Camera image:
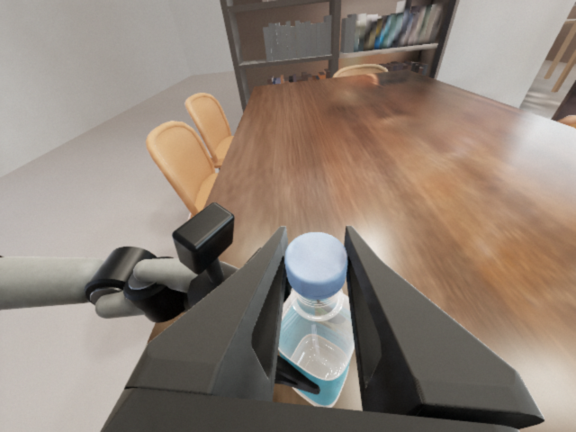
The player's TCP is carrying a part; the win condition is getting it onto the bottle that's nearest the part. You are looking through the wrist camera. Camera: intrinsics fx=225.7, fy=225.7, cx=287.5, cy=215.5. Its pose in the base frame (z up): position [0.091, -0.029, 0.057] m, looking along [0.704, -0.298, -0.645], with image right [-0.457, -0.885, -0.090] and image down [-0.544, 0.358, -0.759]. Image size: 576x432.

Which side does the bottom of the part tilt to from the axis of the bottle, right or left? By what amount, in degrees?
0 deg

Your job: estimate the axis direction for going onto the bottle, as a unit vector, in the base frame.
[0.00, 0.00, -1.00]

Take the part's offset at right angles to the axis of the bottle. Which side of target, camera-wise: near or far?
Near.

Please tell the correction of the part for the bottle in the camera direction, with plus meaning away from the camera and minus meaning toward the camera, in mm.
+2.3 mm

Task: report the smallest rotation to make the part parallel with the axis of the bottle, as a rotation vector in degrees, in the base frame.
[3, 4, 0]

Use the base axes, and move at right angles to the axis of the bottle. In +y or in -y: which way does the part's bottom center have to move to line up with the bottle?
-y

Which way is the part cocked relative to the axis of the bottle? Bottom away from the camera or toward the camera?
away

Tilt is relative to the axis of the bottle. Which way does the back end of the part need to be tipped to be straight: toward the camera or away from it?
The back end needs to be tipped away from the camera.

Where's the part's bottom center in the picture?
(316, 271)

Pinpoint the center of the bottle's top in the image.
(316, 279)

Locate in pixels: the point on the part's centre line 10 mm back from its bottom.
(315, 261)

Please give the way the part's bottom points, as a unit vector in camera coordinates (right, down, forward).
[0.10, 0.70, 0.71]

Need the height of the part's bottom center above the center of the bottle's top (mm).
10.4 mm

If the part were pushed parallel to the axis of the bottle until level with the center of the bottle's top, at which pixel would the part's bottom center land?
(316, 283)
